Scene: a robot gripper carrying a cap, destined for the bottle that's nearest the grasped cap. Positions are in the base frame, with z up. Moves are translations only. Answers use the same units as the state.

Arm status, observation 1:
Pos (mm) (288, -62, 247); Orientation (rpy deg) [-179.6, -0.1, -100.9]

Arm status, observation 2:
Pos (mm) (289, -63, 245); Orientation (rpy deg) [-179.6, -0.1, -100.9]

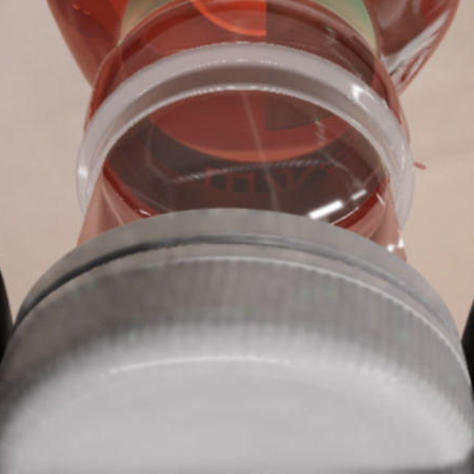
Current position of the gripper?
(289, -63, 245)
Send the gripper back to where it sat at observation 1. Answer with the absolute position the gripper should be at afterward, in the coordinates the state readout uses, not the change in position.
(288, -62, 247)
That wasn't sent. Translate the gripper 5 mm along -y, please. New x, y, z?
(289, -68, 245)
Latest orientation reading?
[-179.6, -0.1, -100.9]
